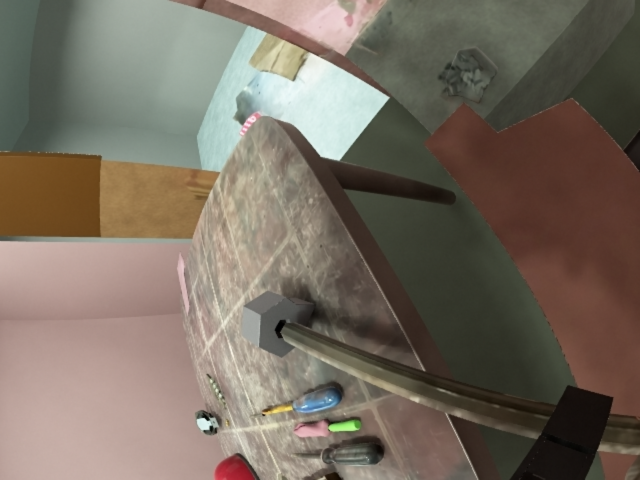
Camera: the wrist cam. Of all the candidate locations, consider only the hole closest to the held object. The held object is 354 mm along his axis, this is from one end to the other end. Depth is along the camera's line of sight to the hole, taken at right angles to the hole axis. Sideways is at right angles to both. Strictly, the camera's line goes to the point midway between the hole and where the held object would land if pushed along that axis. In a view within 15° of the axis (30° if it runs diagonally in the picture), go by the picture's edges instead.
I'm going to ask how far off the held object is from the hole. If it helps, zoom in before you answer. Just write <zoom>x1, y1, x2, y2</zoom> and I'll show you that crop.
<zoom>240, 300, 340, 400</zoom>
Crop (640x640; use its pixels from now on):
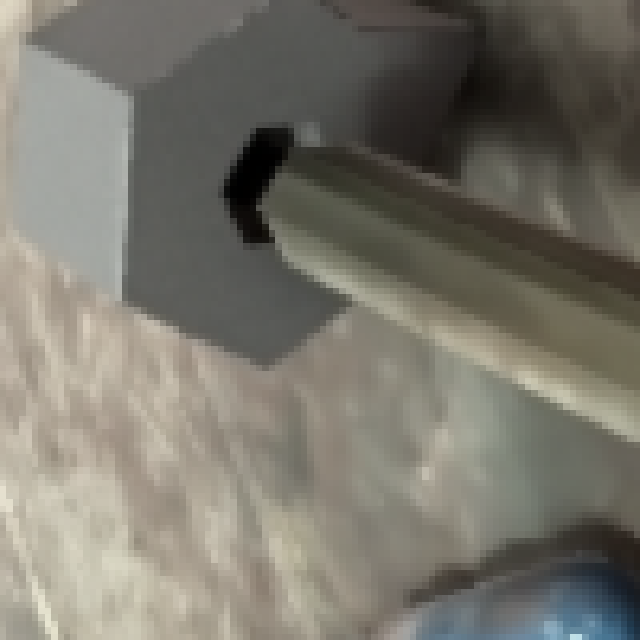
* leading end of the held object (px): (310, 197)
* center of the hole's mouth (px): (280, 184)
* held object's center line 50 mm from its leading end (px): (523, 298)
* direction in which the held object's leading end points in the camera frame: [-0.67, -0.04, 0.74]
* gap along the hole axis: 10.4 mm
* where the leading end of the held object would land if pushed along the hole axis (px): (274, 179)
